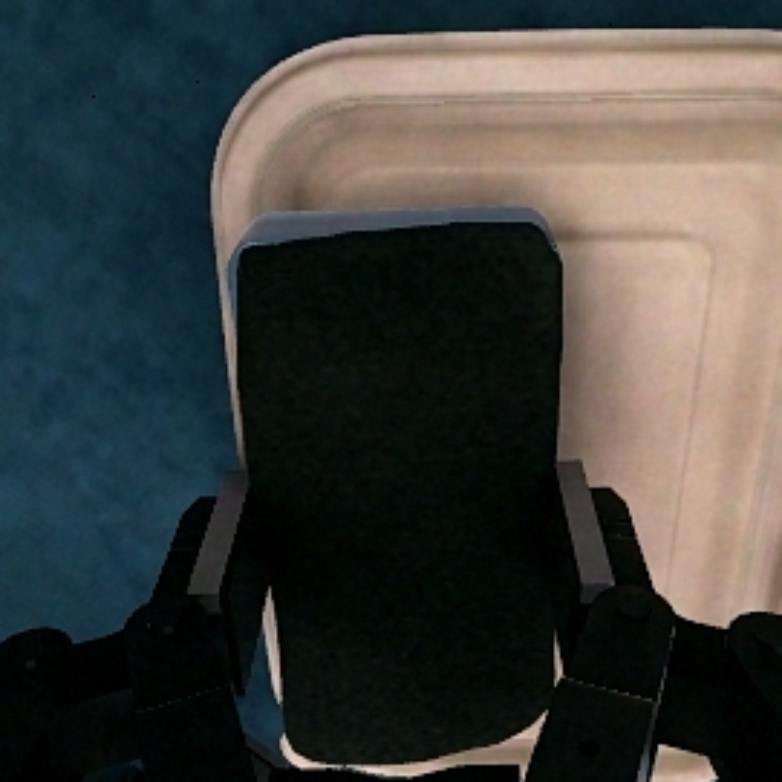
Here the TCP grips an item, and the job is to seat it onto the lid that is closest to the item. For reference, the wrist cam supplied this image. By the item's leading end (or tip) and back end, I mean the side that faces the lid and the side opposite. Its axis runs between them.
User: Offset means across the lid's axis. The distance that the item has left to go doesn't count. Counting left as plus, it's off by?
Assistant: 27.5 mm

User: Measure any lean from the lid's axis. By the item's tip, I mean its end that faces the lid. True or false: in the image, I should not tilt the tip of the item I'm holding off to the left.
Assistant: True

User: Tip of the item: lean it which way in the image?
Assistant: Right

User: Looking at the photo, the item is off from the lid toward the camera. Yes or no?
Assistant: Yes
